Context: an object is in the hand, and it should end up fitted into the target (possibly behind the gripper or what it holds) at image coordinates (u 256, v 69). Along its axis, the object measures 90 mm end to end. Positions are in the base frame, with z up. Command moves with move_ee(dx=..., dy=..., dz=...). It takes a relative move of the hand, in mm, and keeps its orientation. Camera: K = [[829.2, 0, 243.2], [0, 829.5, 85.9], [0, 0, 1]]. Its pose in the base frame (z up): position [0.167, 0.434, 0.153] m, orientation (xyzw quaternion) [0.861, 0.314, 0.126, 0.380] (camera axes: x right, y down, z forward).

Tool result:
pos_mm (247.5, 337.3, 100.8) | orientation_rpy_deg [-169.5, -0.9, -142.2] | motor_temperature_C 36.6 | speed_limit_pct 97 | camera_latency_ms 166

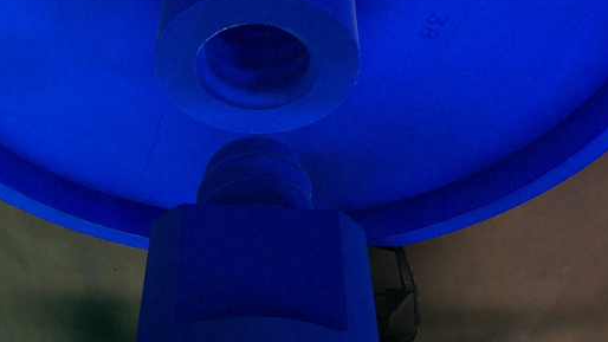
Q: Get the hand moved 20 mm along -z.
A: move_ee(dx=0.0, dy=0.0, dz=-20.0)
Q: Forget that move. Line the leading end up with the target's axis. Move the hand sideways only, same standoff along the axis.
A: move_ee(dx=-2.9, dy=3.4, dz=0.0)
